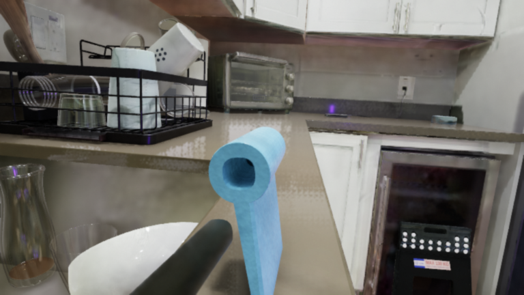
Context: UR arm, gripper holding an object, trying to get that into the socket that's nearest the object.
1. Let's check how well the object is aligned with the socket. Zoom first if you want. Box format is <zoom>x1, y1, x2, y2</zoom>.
<zoom>140, 115, 320, 295</zoom>
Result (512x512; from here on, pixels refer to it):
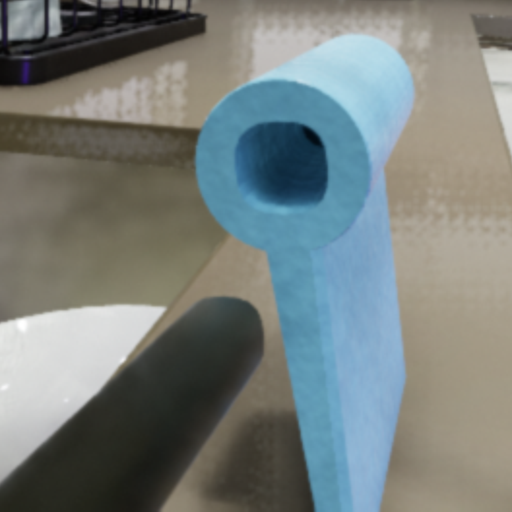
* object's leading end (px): (228, 332)
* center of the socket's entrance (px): (281, 168)
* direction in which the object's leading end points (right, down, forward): [0.15, -0.05, 0.99]
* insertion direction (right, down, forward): [0.16, -0.16, 0.97]
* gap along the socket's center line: 26.2 mm
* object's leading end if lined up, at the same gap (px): (214, 235)
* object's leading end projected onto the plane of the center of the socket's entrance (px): (290, 242)

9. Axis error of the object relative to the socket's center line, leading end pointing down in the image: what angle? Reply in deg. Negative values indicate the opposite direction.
6.1

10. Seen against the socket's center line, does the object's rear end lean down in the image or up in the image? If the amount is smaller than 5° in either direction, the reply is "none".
up

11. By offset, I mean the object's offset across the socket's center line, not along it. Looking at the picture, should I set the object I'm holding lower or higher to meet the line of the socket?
higher

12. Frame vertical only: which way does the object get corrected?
Toward the top
